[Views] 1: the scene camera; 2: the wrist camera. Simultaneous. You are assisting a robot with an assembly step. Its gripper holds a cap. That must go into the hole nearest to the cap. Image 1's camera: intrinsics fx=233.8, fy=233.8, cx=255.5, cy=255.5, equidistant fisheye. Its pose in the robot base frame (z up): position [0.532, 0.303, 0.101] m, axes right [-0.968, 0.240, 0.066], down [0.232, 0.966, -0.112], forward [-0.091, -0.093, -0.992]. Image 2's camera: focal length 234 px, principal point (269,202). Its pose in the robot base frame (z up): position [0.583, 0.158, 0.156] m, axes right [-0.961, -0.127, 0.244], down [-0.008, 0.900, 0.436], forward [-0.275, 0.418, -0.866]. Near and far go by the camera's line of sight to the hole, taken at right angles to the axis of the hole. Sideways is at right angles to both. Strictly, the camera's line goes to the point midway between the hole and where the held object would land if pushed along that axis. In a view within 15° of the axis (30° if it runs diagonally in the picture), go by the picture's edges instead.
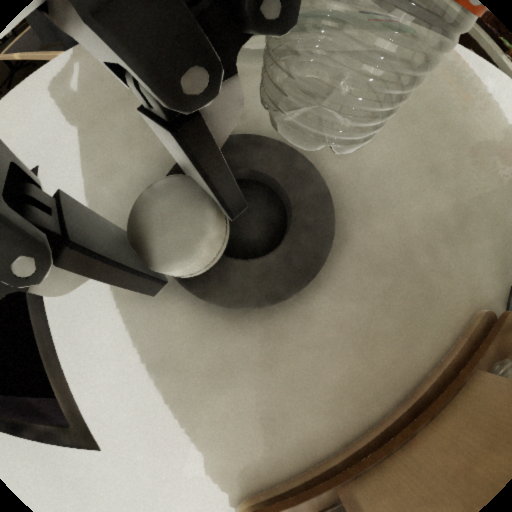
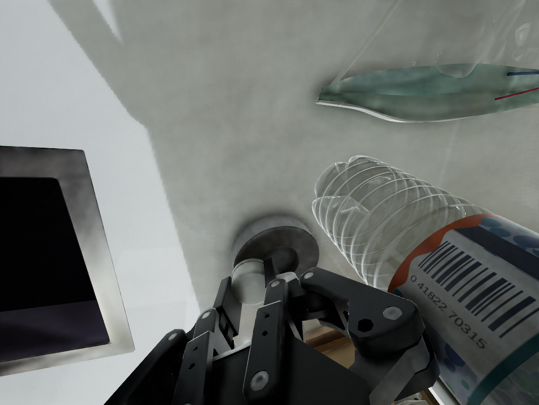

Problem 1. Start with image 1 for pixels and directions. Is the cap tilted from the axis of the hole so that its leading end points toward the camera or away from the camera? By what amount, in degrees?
7° toward

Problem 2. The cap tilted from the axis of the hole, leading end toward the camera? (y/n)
yes

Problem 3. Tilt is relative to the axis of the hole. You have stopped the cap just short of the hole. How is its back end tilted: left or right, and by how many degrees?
Left, 8°

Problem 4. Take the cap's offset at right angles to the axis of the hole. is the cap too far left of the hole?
yes

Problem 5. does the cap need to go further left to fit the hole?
no

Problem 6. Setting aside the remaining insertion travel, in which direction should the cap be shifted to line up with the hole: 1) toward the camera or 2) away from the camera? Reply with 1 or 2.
2

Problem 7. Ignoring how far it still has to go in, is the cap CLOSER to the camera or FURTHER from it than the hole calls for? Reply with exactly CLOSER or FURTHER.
CLOSER
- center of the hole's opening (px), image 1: (244,211)
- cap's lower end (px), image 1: (186,232)
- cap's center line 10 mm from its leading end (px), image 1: (173,223)
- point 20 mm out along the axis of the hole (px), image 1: (246,190)
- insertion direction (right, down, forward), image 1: [-0.07, 0.11, 0.99]
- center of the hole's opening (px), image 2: (278,264)
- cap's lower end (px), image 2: (252,275)
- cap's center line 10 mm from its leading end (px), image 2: (252,284)
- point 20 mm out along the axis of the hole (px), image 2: (286,283)
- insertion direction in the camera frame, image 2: [-0.24, -0.44, 0.87]
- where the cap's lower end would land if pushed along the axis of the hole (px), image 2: (251,270)
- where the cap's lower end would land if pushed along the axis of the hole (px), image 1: (189,235)
